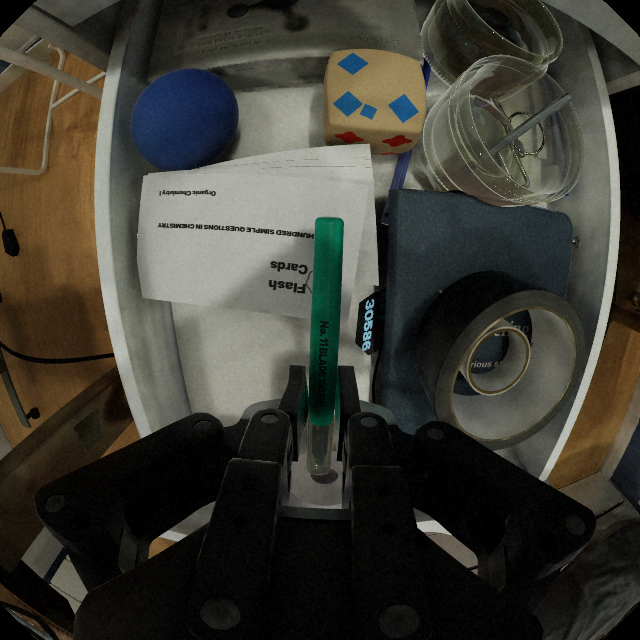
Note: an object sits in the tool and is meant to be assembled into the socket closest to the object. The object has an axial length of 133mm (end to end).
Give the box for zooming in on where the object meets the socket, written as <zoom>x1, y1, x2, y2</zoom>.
<zoom>270, 400, 380, 510</zoom>
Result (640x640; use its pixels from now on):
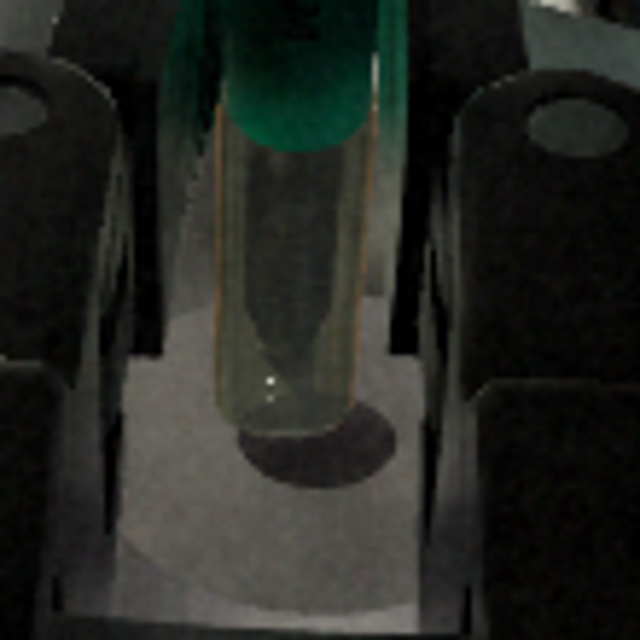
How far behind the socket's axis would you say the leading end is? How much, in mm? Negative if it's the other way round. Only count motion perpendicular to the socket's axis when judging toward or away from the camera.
-1.6
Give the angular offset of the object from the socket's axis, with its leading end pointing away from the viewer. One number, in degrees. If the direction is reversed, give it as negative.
8
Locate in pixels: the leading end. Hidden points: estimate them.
(282, 422)
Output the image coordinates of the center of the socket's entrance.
(316, 438)
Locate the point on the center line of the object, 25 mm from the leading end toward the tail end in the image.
(290, 260)
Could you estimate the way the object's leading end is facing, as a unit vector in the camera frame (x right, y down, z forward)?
[-0.03, 0.91, 0.42]
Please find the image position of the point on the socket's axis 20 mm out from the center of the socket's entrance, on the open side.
(328, 295)
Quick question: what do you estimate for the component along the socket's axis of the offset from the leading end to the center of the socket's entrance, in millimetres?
3.8
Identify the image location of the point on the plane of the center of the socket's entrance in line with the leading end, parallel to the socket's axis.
(280, 448)
